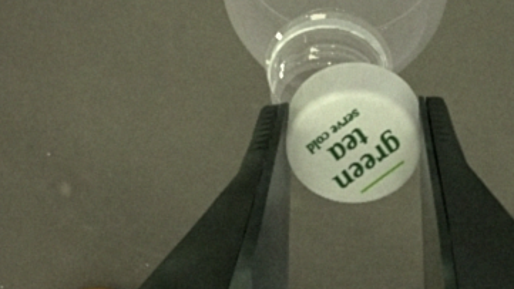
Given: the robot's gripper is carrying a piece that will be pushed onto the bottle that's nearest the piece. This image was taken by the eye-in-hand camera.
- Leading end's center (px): (355, 119)
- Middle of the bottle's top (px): (325, 105)
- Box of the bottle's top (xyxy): [273, 63, 376, 145]
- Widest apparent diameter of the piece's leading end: 133 px
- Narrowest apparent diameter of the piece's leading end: 111 px
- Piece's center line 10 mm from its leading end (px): (354, 144)
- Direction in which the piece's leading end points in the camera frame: [-0.07, -0.43, 0.90]
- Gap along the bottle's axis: 8.8 mm
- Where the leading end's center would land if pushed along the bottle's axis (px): (355, 97)

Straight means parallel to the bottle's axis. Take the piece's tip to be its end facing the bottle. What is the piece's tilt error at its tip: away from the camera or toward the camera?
The tip is off by 5° away from the camera.

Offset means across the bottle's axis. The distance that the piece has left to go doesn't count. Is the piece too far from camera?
No

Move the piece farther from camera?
Yes
